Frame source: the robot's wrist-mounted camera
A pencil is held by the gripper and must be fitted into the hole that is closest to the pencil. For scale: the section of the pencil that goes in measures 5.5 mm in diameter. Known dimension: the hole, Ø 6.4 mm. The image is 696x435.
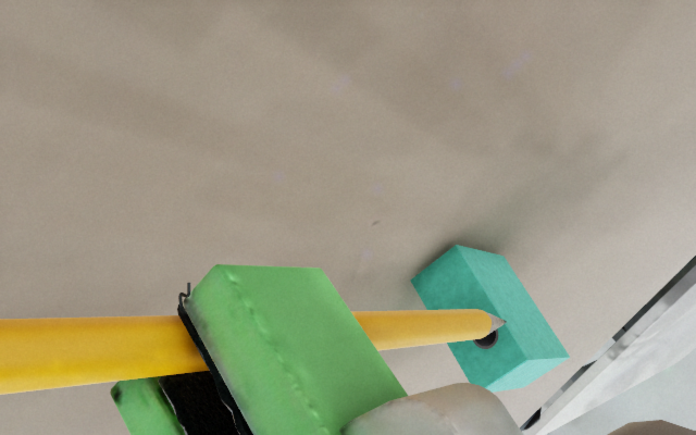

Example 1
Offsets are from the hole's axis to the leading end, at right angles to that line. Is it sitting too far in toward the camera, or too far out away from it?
Too far in toward the camera
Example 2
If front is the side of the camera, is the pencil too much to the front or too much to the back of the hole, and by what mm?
Too much to the front, 6 mm.
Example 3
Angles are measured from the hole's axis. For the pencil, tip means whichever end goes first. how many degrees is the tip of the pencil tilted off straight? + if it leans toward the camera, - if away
-3°
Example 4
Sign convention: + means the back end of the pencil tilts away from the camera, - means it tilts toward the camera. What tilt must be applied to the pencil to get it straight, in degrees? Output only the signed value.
+3
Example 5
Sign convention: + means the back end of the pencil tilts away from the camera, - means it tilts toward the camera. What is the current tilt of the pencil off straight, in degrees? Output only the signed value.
-3
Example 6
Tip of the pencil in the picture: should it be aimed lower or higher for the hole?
lower
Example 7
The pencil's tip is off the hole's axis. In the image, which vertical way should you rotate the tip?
Down
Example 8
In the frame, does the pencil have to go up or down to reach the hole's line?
It has to go down in the frame.
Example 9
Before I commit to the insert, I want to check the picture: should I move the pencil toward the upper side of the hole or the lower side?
Move it toward the lower side in the picture.
